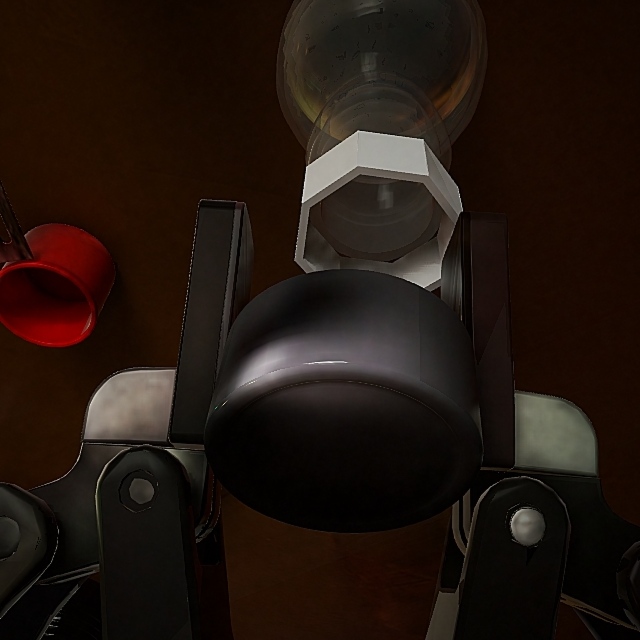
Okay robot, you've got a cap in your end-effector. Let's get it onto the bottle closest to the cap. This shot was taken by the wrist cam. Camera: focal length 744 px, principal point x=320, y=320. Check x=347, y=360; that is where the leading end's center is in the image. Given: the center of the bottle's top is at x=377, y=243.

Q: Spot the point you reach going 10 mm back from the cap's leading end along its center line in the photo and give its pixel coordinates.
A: x=344, y=416
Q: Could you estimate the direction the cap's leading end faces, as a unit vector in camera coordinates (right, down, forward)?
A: [0.08, -0.70, 0.71]
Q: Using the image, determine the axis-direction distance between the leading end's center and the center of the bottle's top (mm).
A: 31.2
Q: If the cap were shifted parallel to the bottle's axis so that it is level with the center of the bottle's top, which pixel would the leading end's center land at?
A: x=350, y=242
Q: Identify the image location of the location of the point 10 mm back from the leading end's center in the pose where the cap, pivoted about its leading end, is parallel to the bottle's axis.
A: x=346, y=411
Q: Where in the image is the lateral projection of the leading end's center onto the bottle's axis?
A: x=381, y=362
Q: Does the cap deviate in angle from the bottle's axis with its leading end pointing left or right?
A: Right
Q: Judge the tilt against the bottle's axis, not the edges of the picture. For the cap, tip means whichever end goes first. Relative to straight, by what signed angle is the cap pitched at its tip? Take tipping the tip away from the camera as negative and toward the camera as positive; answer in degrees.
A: +6°
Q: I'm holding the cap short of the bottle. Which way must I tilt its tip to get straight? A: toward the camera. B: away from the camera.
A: B
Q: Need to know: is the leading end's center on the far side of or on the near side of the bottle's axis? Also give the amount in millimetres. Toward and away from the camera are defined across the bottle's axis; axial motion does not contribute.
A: 0.3 mm to the near side
